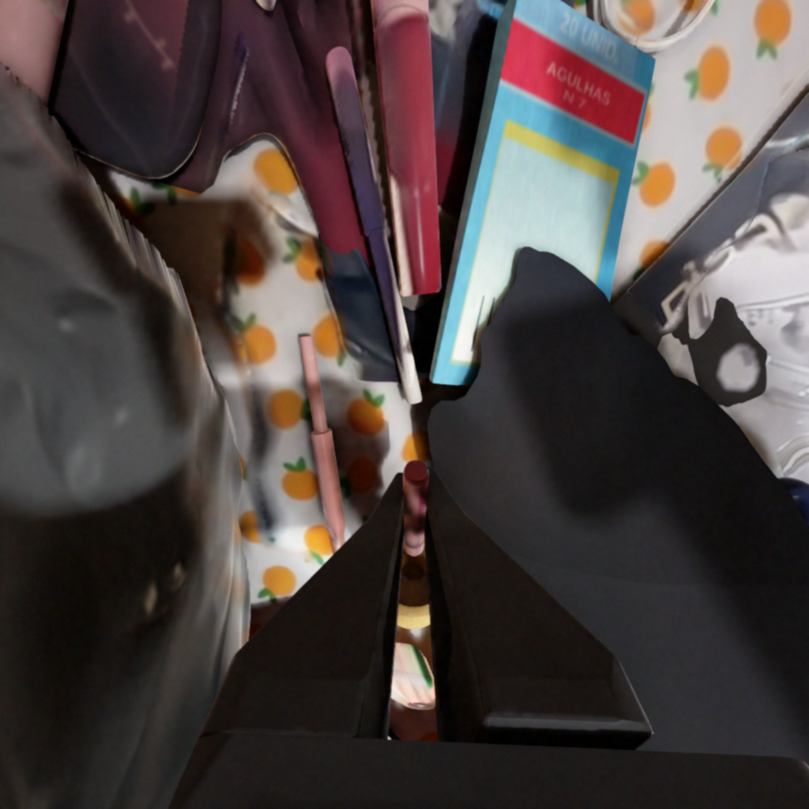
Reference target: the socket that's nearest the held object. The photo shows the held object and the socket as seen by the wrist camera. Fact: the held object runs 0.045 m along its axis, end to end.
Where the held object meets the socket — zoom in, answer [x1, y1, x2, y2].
[340, 470, 480, 610]
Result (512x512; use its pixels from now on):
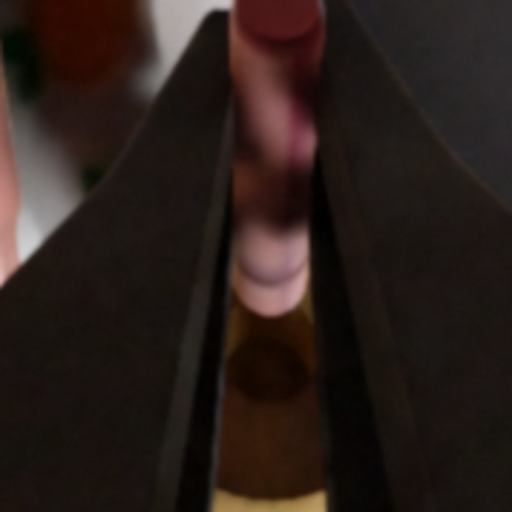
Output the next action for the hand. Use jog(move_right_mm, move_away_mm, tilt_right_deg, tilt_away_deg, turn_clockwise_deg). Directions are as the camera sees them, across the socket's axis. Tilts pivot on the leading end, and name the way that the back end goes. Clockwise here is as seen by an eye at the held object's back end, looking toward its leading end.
jog(0.5, -4.6, 0, 1, 0)
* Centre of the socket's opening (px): (268, 346)
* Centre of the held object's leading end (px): (268, 272)
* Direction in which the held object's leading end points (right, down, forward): [0.00, 0.79, 0.61]
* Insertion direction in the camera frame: [-0.02, 0.81, 0.59]
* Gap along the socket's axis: 6.5 mm
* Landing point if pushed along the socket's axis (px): (266, 303)
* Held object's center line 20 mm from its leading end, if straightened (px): (275, 165)
